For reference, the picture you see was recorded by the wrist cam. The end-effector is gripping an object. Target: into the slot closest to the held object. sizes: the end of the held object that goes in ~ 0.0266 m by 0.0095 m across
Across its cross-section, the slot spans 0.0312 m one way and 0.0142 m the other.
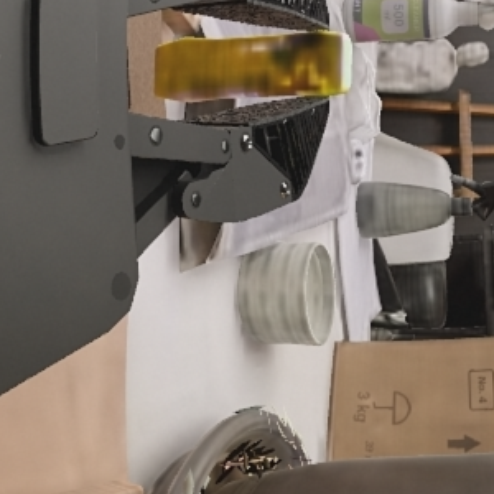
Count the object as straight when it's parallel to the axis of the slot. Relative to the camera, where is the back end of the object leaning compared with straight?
Toward the camera

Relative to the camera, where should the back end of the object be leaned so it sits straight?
Away from the camera

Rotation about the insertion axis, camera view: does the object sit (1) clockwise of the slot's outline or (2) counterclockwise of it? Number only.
1

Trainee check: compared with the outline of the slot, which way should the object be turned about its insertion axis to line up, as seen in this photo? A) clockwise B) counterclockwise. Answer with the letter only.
B

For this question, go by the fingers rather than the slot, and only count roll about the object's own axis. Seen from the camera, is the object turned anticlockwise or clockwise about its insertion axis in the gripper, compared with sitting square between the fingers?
Clockwise
